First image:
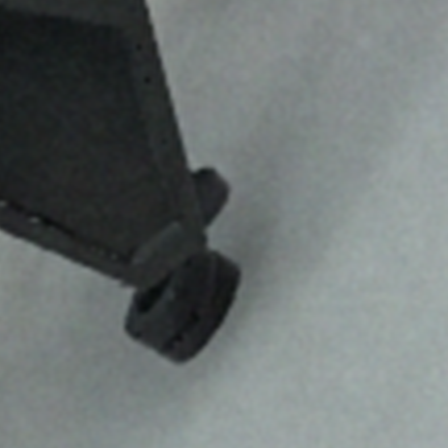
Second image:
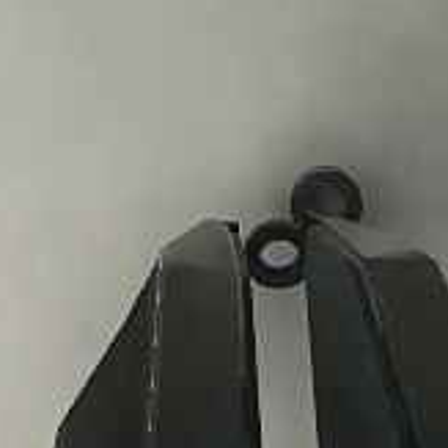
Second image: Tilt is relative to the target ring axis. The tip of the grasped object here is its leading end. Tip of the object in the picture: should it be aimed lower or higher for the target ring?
lower
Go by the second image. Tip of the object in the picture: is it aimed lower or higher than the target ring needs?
higher
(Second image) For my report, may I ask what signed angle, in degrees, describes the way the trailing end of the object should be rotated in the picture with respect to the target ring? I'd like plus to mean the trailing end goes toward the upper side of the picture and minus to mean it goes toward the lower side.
+15°
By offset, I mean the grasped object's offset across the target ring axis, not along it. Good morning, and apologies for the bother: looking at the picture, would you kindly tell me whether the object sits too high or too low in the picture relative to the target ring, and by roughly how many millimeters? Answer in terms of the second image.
Too low, by 5 mm
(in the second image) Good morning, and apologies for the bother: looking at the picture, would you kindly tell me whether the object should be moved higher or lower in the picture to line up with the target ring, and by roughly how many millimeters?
Higher, by 5 mm
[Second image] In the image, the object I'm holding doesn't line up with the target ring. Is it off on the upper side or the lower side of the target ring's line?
lower
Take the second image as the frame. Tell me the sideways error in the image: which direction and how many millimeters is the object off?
Left, 6 mm
